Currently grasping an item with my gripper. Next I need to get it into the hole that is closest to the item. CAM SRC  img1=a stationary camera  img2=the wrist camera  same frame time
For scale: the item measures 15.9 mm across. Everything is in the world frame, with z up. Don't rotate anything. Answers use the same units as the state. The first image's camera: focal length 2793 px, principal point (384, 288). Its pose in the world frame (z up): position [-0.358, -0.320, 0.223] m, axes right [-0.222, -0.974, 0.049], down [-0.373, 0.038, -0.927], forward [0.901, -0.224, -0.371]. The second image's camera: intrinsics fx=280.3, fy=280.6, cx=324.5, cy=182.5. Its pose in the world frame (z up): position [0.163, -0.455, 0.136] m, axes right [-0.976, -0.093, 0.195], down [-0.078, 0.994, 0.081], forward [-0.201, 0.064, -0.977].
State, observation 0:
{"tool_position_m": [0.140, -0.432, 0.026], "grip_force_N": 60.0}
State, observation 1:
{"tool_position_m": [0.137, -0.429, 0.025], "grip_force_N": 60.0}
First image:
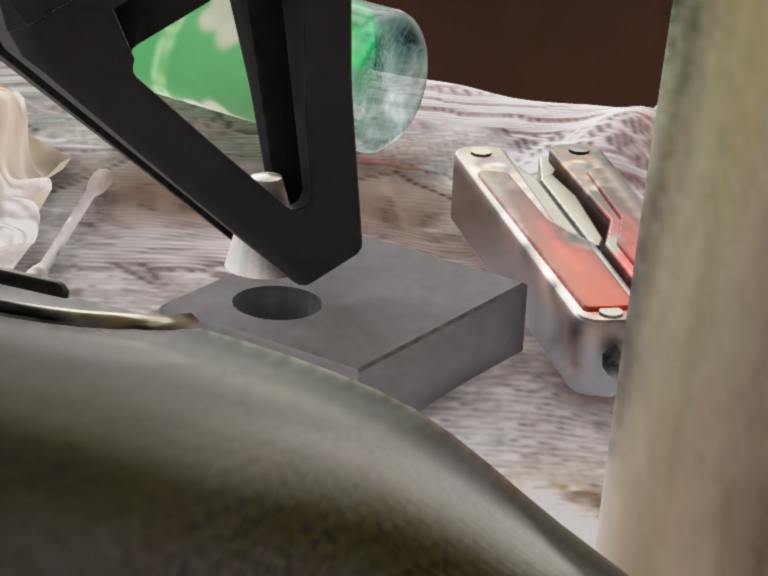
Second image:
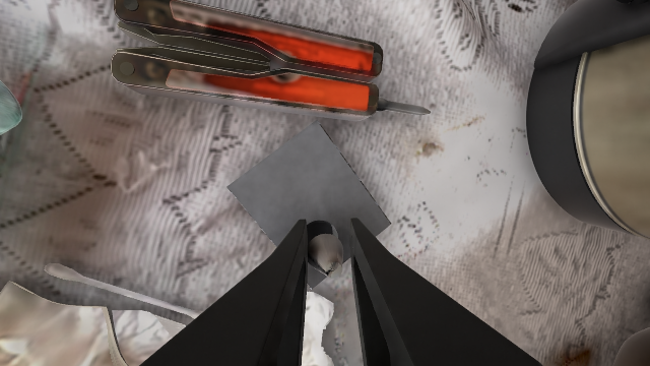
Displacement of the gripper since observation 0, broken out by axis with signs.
[-0.003, 0.003, -0.001]
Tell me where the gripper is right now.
[0.137, -0.429, 0.025]
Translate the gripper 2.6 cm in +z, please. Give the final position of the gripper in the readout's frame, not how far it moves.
[0.137, -0.429, 0.051]
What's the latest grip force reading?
60.0 N
